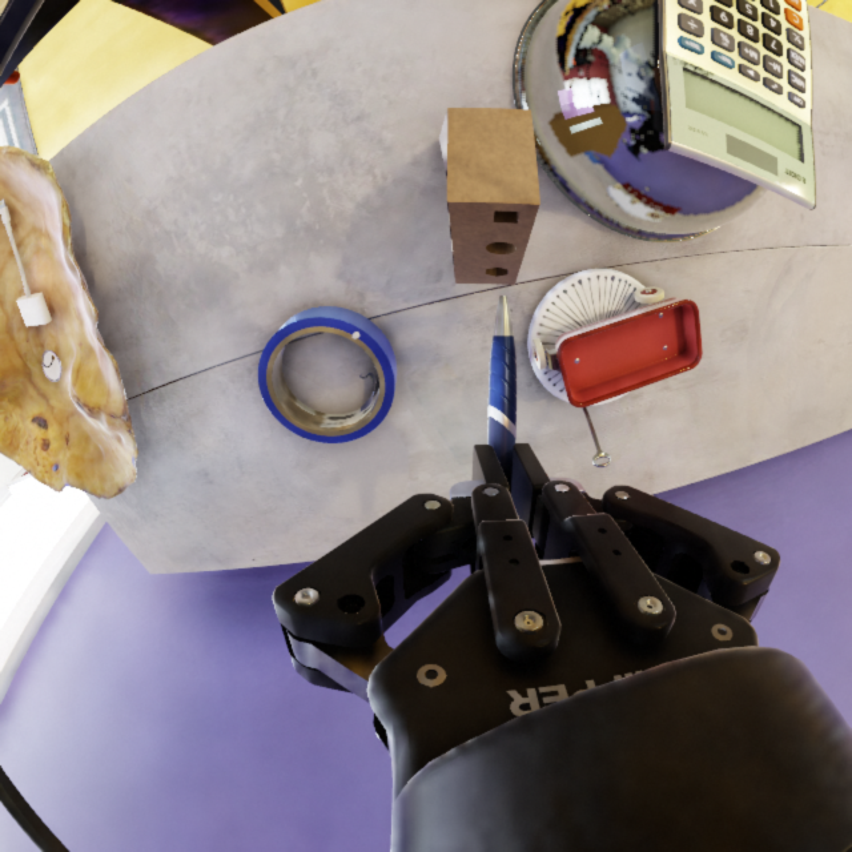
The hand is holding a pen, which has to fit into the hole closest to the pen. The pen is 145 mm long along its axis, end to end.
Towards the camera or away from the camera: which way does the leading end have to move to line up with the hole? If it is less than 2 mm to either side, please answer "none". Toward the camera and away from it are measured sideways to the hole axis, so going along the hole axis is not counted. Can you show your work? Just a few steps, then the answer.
Leading end at (503, 295), hole at (501, 248)
Gap along the axis ≈ 22.6 mm
Pushed straight in, it lands at (502, 243)
Its miss has a component of 5.3 px towards the camera
Scale that way ≈ 1.01 px/mm
Offset = 5.3 / 1.01 = 5.2 mm
Final answer: Away
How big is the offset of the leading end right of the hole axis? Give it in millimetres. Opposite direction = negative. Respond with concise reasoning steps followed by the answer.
Leading end at (503, 295), hole at (501, 248)
Gap along the axis ≈ 22.6 mm
Pushed straight in, it lands at (502, 243)
Its miss has a component of 1.3 px right
Scale that way ≈ 2.47 px/mm
Offset = 1.3 / 2.47 = 0.5 mm
Final answer: 0.5
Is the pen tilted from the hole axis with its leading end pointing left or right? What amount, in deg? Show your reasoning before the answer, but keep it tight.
Leading end at (503, 295)
50 mm back along its center line: (502, 423)
If it were straight, that would be at (502, 426)
The difference has a component of 0.0 px right
At about 2.6 px/mm, that's 0.0 / 2.6 = 0.0 mm
Its rear end leans asin(0.0 / 50) = 0° that way
Final answer: 0°
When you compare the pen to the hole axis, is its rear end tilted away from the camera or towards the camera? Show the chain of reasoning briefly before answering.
If it were straight, the pen would be seen about 72° from end-on
It's seen about 84° from end-on
Its rear end leans 84 - 72 = 12° away from the camera, so its leading end points towards the camera
Final answer: Away
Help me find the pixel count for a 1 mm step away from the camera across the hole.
1.0
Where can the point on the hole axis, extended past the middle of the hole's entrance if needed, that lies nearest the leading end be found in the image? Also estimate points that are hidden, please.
(501, 299)
